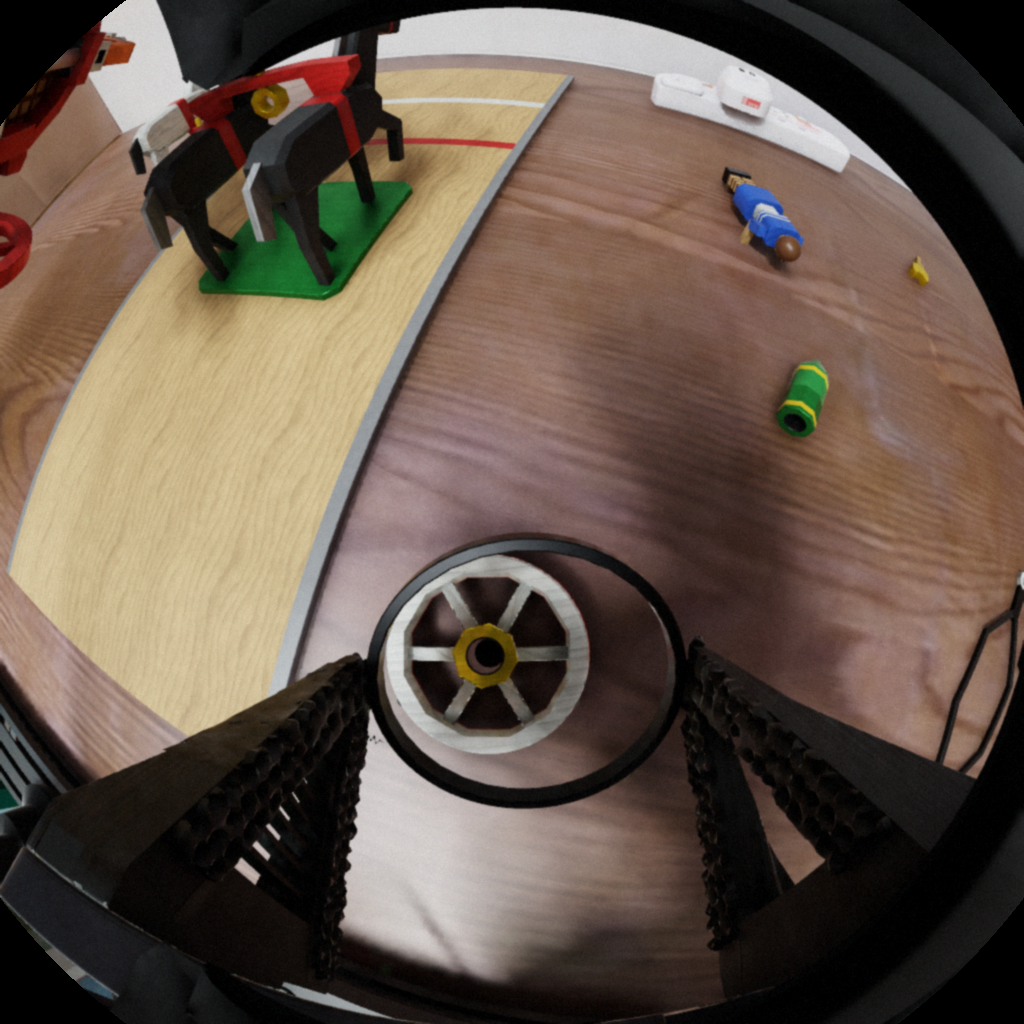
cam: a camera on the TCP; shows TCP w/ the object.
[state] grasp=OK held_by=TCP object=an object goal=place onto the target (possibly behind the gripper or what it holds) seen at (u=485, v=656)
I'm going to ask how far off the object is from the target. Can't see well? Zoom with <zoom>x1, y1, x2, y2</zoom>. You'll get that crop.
<zoom>290, 380, 780, 870</zoom>
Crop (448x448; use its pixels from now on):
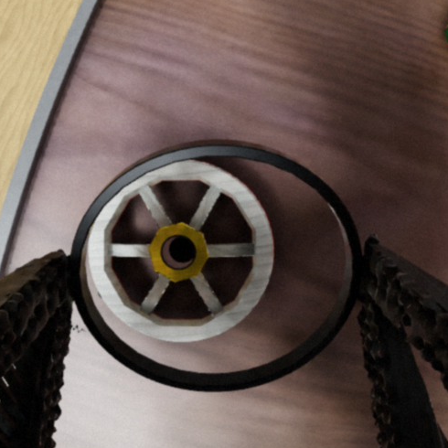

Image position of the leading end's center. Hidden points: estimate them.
(216, 279)

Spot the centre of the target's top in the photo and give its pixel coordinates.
(178, 253)

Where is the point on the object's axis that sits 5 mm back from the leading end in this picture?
(217, 289)

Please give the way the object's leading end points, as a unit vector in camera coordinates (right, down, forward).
[0.00, -0.15, 0.99]

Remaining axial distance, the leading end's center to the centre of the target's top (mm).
Unclear from nearly end-on: about 21 to 36 mm. A side view would help.

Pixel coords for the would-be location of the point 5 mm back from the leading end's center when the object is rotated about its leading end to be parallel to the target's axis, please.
(217, 281)

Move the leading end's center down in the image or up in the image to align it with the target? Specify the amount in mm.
Up, 4.9 mm

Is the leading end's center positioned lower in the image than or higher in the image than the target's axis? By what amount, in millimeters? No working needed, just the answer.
Lower, 4.9 mm

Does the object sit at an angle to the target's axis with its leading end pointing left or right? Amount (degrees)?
Left, 0.4°

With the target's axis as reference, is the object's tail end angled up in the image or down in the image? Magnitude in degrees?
Down, 24.7°

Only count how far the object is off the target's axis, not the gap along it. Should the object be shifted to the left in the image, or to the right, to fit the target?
It should be shifted to the left.

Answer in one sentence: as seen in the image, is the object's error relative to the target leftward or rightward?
Its error is rightward.

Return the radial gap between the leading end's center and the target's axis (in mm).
12.9 mm
